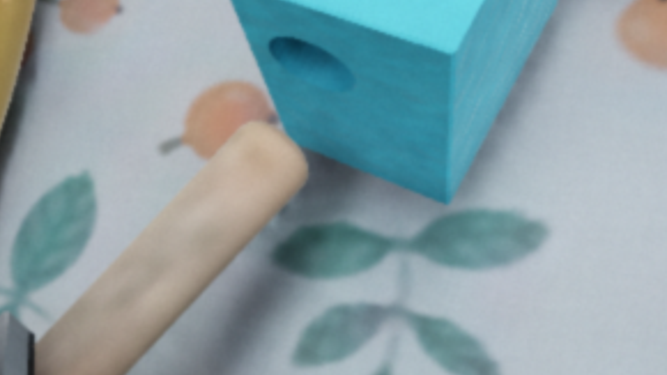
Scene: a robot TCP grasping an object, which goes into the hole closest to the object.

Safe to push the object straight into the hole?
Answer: No. Swing the object's rear end 14° right, pivoting on its leading end. Shift the object 2.8 mm left and 4.8 mm closer to the camera. Then guide it straight in.
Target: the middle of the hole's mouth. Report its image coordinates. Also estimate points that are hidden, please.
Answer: (311, 65)
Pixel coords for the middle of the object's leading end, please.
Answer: (287, 139)
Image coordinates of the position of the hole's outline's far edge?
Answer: (303, 80)
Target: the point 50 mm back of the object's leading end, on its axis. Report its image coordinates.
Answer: (101, 337)
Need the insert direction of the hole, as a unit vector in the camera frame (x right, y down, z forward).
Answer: [0.49, -0.87, 0.06]
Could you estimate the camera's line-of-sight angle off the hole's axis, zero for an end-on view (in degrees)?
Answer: 69°
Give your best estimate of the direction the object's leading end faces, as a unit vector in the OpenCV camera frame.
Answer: [0.69, -0.73, 0.05]
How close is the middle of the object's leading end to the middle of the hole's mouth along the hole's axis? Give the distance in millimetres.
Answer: 12.7 mm
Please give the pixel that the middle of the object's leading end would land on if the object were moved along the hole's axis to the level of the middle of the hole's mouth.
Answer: (320, 80)
